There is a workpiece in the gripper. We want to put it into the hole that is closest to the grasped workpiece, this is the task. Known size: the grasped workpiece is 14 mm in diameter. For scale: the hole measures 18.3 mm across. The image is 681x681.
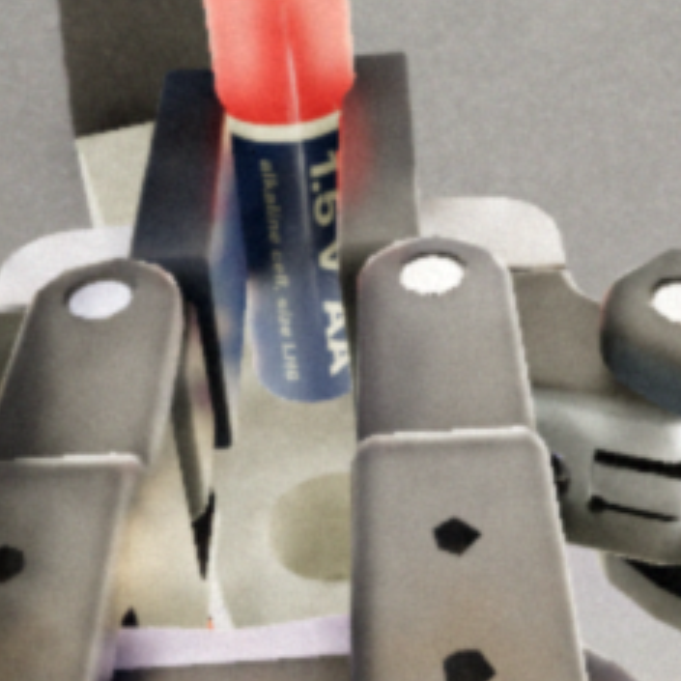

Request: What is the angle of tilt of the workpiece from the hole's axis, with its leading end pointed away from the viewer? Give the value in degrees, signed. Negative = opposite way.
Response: -1.4

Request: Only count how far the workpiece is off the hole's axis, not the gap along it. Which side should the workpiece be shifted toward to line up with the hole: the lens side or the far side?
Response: the far side

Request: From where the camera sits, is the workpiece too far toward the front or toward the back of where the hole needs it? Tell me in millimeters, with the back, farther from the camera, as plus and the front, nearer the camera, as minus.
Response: -2 mm
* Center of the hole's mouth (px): (336,524)
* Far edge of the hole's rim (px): (331,473)
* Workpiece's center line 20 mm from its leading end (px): (300,221)
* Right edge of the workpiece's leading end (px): (376,360)
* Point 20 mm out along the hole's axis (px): (324,406)
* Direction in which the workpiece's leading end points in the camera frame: [0.06, 0.87, 0.49]
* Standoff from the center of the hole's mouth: 28 mm
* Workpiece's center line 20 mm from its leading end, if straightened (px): (300,224)
